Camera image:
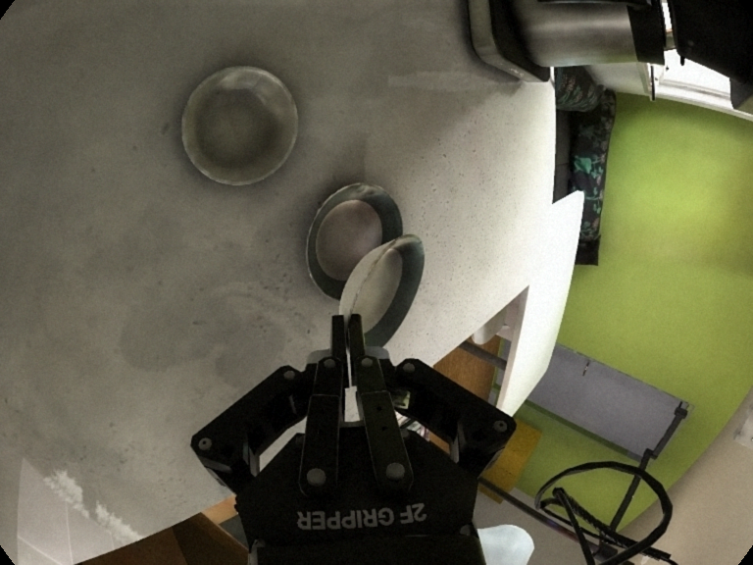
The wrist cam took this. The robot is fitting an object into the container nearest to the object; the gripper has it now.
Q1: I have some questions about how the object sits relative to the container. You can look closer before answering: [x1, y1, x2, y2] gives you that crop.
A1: [170, 60, 510, 400]
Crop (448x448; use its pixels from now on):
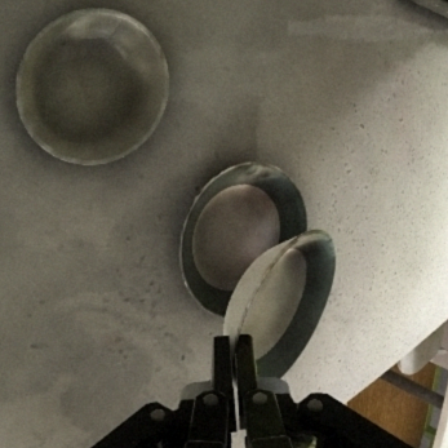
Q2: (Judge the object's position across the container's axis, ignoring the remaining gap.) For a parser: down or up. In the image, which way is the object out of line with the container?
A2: down
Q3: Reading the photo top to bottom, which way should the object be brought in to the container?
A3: Toward the top
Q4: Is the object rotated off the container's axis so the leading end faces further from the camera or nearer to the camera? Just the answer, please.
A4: nearer
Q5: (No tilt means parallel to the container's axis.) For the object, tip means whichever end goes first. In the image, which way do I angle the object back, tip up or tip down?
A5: Tip down
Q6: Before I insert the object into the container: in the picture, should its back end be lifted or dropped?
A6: Lifted
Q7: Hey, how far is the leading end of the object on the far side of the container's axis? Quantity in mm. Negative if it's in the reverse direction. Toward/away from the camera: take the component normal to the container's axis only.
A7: -2.8
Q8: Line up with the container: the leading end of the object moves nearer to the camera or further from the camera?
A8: further
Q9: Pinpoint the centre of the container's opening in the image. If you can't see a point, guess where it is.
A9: (250, 241)
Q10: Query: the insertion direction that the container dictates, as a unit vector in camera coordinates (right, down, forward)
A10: [-0.66, -0.30, 0.69]
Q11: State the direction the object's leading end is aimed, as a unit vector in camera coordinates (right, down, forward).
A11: [-0.81, -0.39, 0.43]
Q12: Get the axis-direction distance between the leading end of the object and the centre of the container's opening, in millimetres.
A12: 25.9 mm
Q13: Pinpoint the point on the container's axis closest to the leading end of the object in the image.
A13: (282, 252)
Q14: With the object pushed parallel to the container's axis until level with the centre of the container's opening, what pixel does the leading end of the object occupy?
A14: (228, 285)
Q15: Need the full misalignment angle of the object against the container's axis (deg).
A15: 18 degrees
